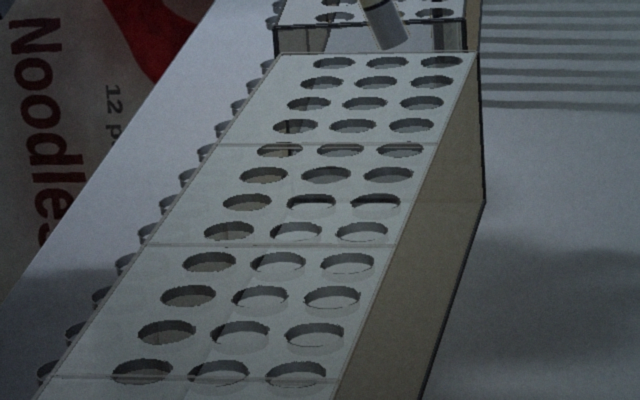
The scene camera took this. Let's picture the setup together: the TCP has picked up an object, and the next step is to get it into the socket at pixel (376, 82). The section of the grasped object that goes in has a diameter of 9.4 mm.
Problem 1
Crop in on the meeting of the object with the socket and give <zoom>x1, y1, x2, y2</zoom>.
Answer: <zoom>320, 0, 470, 150</zoom>
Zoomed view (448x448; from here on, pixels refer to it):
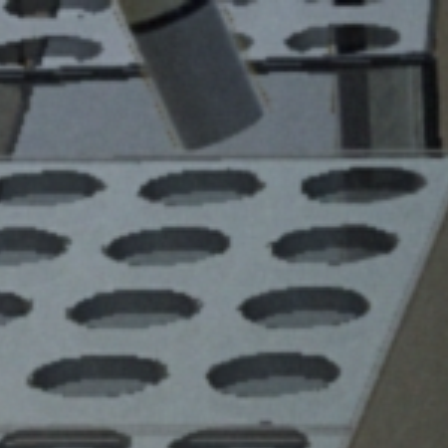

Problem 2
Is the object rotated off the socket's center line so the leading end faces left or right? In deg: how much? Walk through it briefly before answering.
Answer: Leading end at [224, 130]
10 mm back along its center line: [180, 33]
If it were straight, that would be at [218, 25]
The difference has a component of 37.9 px left
At about 10.93 px/mm, that's 37.9 / 10.93 = 3.5 mm
Its top leans asin(3.5 / 10) = 20° that way, so its leading end points right
Answer: Right, 20 degrees

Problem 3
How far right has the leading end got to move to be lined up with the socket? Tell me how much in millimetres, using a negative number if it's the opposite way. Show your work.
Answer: Leading end at [224, 130], socket at [168, 247]
Gap along the axis ≈ 11.1 mm
Pushed straight in, it lands at [231, 246]
Its miss has a component of 62.4 px right
Scale that way ≈ 10.79 px/mm
Offset = 62.4 / 10.79 = 5.8 mm
Answer: -5.8
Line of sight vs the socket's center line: 74 degrees
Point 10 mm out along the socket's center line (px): [162, 143]
